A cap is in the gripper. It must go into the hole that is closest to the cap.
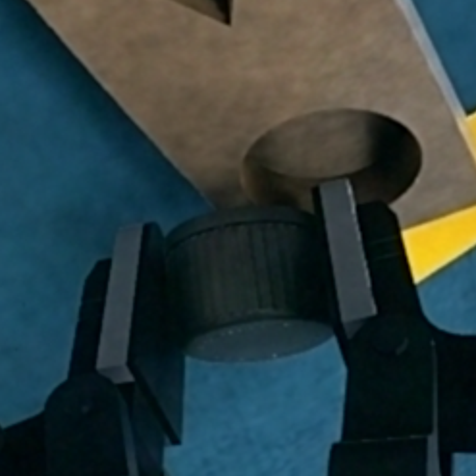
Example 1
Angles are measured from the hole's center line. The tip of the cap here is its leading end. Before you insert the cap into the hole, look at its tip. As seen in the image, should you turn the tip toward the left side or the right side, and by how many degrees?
The right side, 2 degrees
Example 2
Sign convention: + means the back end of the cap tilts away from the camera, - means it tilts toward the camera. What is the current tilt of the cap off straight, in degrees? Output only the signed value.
+11
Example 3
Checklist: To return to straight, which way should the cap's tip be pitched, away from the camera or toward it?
The tip should be pitched 11° away from the camera.
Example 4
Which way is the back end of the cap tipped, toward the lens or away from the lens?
Away from the lens
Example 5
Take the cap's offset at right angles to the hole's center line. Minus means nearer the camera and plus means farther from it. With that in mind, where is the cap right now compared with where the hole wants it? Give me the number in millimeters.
+1.2 mm
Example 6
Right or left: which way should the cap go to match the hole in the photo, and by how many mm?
Right, 17.9 mm
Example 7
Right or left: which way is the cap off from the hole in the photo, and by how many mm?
Left, 17.9 mm
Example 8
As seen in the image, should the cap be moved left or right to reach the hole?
Right
